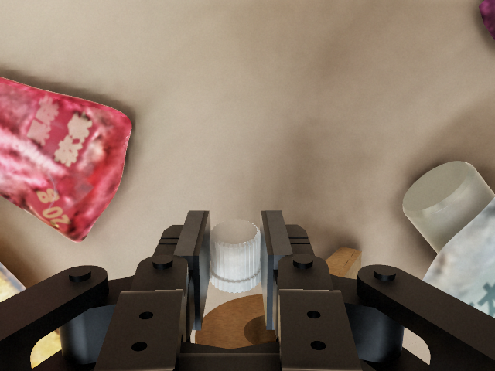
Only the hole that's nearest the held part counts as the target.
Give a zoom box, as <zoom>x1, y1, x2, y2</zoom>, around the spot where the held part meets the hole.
<zoom>140, 161, 350, 371</zoom>
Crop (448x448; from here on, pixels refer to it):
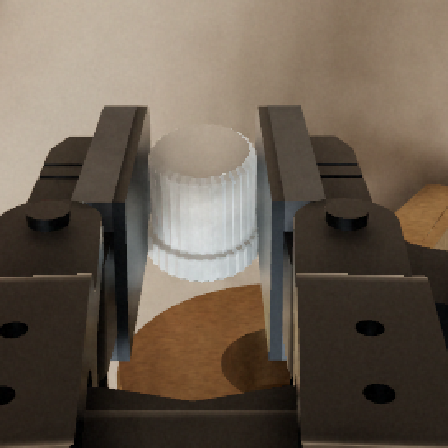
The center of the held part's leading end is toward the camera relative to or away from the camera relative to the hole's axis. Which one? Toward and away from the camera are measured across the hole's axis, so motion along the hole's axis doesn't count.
away
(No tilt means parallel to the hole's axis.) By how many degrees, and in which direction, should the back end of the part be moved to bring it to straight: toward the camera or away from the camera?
14°, away from the camera
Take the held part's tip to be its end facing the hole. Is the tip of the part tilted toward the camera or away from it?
away
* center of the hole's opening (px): (289,362)
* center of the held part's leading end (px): (204,245)
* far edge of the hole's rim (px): (287,326)
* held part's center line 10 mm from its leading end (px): (203,193)
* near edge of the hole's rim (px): (292,403)
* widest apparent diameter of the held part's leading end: 116 px
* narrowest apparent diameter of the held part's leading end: 75 px
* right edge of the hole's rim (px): (360,363)
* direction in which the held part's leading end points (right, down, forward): [-0.01, 0.88, 0.48]
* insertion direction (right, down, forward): [0.01, 0.97, 0.26]
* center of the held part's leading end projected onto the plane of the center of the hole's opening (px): (205,354)
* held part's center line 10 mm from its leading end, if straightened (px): (203,186)
